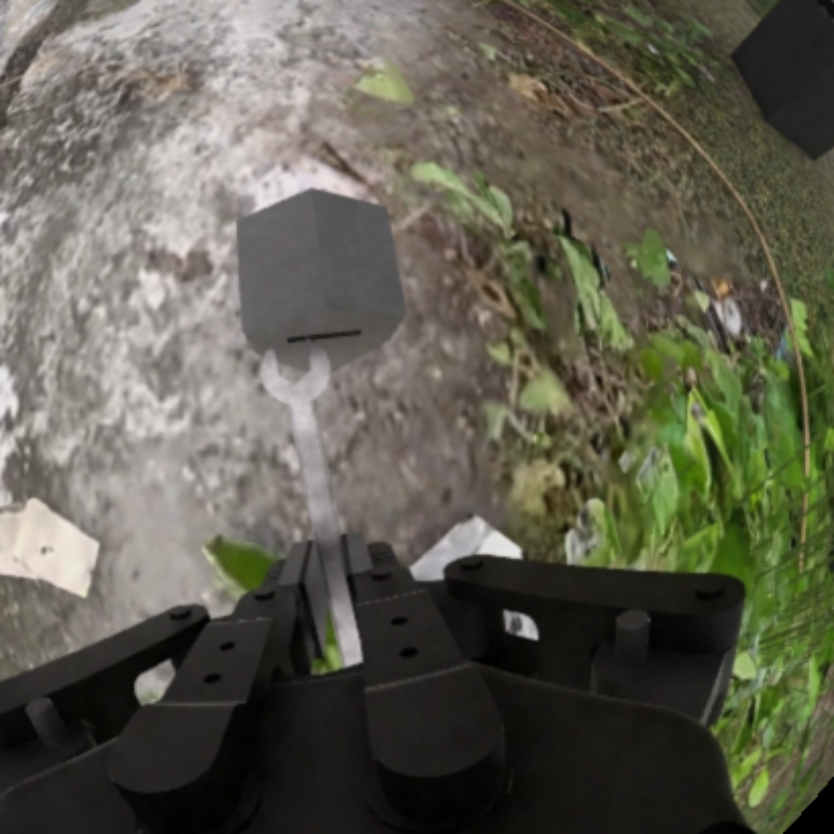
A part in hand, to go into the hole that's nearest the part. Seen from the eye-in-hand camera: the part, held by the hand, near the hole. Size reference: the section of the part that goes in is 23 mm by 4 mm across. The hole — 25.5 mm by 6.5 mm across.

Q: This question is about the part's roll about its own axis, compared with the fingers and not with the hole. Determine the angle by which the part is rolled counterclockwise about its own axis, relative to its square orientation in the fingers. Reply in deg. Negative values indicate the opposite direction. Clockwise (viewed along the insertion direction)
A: 0
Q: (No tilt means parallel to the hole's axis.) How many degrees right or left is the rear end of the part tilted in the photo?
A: 4° right.
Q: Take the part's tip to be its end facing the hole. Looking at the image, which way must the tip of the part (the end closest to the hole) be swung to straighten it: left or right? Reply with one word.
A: right
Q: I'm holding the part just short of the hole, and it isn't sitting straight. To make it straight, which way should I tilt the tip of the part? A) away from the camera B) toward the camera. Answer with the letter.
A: B
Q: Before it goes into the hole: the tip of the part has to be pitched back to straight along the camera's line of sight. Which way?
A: Toward the lens
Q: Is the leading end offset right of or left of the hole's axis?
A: Left
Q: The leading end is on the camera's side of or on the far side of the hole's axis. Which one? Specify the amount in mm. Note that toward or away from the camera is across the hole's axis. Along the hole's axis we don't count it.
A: Can't tell exactly from this view: somewhere between 6.0 mm to the camera's side and 6.0 mm to the far side. A closer look or another angle would help.
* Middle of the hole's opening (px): [324, 336]
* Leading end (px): [290, 341]
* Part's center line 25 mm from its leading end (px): [304, 415]
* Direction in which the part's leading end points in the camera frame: [-0.20, -0.96, 0.20]
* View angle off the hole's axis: 75 degrees
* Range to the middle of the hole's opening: 14.7 cm
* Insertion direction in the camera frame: [-0.12, -0.98, 0.16]
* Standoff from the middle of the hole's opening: 1.1 mm
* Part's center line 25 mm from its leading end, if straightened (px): [298, 417]
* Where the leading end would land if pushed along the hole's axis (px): [289, 338]
